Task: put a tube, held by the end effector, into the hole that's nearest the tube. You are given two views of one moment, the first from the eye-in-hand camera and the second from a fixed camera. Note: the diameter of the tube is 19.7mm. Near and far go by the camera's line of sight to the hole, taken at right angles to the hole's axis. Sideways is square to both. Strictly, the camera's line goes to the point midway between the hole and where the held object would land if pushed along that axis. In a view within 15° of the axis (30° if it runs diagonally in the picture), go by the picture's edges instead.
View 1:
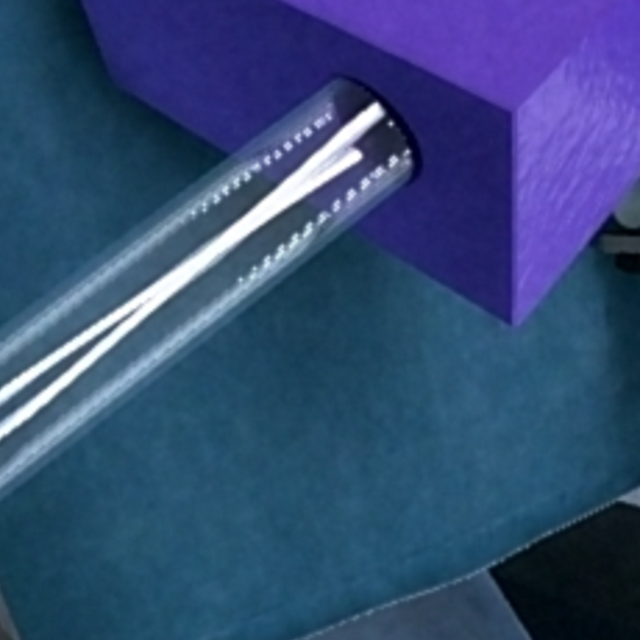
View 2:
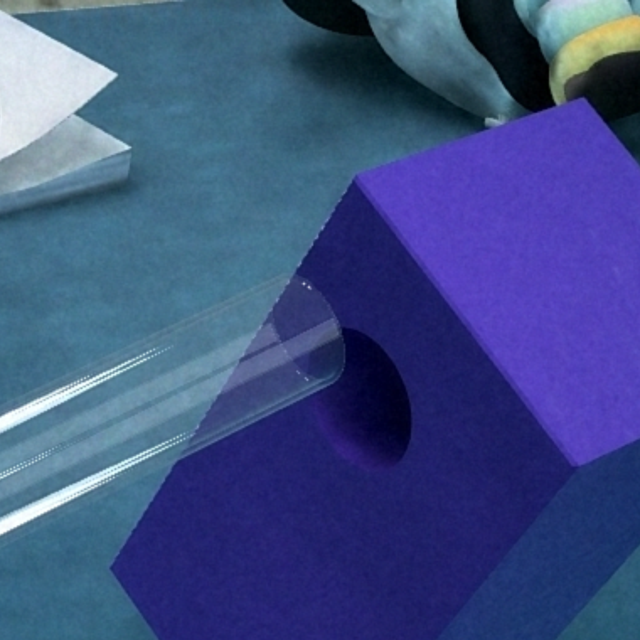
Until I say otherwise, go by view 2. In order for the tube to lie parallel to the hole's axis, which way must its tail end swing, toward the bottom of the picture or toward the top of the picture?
Up
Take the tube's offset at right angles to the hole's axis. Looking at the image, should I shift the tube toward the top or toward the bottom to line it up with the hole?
Shift it toward the bottom of the image.
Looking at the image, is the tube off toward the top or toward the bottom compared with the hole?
It's off toward the top of the image.
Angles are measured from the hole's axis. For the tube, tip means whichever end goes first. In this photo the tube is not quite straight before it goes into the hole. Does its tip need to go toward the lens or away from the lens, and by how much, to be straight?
Away from the lens, 6.8°
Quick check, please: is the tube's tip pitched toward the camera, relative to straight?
Yes
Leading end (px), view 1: [370, 130]
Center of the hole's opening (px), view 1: [366, 130]
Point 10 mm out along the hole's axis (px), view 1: [329, 166]
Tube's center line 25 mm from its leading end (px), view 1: [250, 222]
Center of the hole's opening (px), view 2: [358, 399]
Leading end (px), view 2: [307, 328]
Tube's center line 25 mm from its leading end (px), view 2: [185, 386]
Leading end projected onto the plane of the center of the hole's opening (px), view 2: [338, 316]
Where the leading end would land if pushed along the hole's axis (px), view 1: [398, 103]
